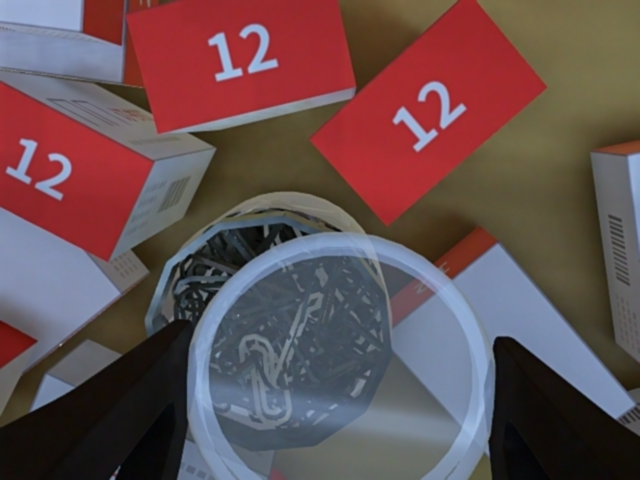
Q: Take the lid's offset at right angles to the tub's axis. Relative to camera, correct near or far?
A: Near

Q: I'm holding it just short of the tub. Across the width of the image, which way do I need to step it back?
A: To the left.

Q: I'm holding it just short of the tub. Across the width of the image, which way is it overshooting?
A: To the right.

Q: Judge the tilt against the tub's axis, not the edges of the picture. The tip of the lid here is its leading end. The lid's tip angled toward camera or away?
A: away

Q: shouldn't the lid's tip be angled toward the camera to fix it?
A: yes
